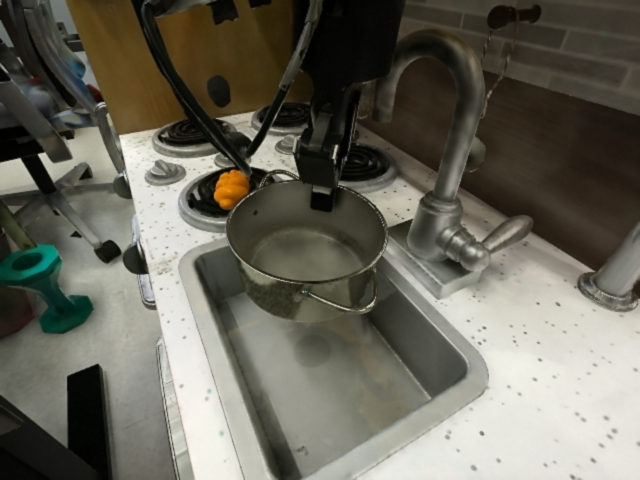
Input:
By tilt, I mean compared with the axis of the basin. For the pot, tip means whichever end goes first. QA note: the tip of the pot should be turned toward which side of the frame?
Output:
Right
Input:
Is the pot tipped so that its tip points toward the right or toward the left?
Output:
Its tip points toward the left.
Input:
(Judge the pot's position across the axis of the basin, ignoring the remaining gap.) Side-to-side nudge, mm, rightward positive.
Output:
5 mm
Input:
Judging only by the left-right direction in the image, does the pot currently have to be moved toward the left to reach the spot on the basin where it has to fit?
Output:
No
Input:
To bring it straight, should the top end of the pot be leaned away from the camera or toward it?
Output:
Lean it 3 degrees away from the camera.
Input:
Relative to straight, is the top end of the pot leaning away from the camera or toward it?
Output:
It leans 3 degrees toward the camera.
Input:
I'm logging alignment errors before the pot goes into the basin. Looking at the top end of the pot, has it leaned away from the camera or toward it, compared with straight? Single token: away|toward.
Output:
toward
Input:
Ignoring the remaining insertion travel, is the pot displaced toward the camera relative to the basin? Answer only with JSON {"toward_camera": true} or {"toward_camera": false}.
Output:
{"toward_camera": false}
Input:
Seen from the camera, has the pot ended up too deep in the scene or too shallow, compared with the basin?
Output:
Too deep
